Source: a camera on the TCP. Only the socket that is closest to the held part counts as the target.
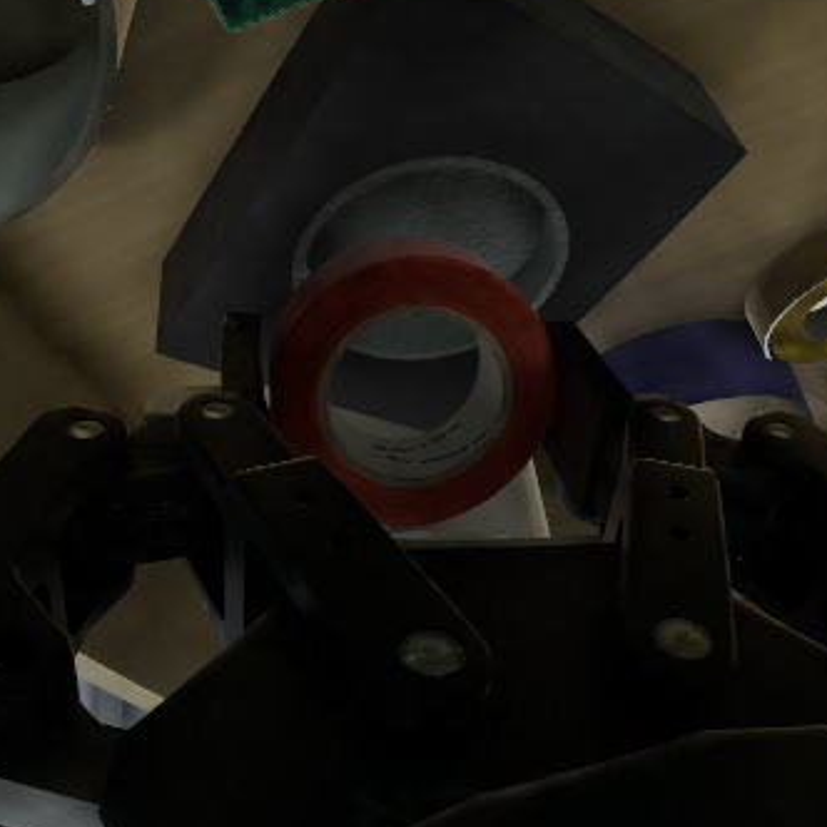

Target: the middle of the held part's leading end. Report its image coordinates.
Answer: [401, 365]
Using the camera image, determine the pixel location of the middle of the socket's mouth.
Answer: [432, 269]
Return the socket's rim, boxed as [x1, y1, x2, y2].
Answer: [303, 166, 557, 352]
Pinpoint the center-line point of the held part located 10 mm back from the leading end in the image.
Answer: [409, 383]
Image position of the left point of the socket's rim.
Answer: [306, 294]
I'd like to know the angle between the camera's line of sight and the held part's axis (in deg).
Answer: 22
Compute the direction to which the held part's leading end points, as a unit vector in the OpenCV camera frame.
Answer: [0.00, -0.25, 0.97]
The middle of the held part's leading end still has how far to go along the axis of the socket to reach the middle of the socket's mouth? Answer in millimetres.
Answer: 19 mm
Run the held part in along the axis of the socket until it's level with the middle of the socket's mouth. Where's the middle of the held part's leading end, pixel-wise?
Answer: [390, 298]
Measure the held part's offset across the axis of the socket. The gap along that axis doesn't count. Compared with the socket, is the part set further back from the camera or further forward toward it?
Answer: Further back
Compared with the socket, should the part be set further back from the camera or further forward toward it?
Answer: Further forward
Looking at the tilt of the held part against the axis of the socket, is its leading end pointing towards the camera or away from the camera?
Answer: away
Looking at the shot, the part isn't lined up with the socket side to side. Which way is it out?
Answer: Left
